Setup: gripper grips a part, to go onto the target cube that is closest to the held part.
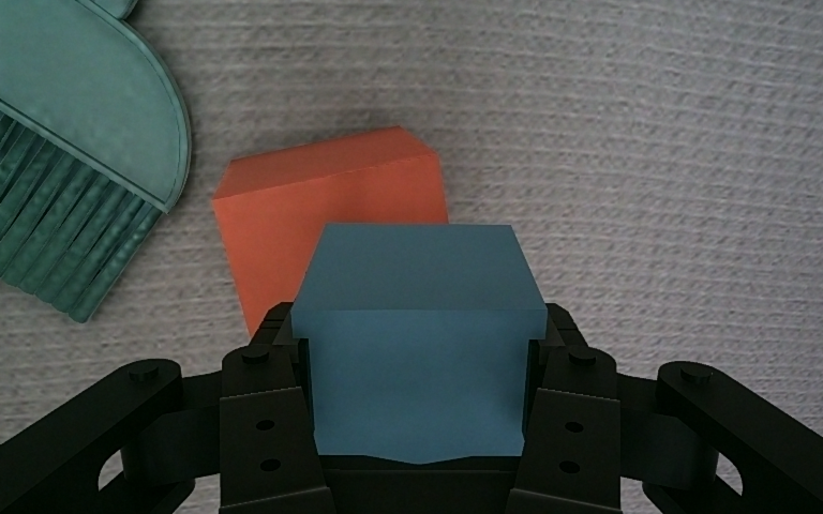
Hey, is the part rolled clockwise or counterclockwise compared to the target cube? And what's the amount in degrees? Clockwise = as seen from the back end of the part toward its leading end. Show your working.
Across its leading end, its midline runs from (329, 306) to (505, 307)
Matched to the target cube, that would run from (331, 319) to (505, 294)
So it's rolled about 9° clockwise
So: Clockwise, 9°
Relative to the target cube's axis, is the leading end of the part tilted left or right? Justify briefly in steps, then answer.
Leading end at (417, 307)
50 mm back along its center line: (418, 414)
If it were straight, that would be at (464, 398)
The difference has a component of 49.3 px left
At about 4.78 px/mm, that's 49.3 / 4.78 = 10.3 mm
Its back end leans asin(10.3 / 50) = 12° that way, so its leading end points right
So: Right
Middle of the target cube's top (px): (349, 280)
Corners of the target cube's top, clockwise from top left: (209, 199), (439, 152), (469, 349), (266, 399)
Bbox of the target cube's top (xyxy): [209, 152, 469, 399]
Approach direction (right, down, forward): [-0.19, -0.31, 0.93]
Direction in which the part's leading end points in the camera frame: [0.01, -0.38, 0.93]
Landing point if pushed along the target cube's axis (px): (401, 275)
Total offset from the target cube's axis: 16.6 mm
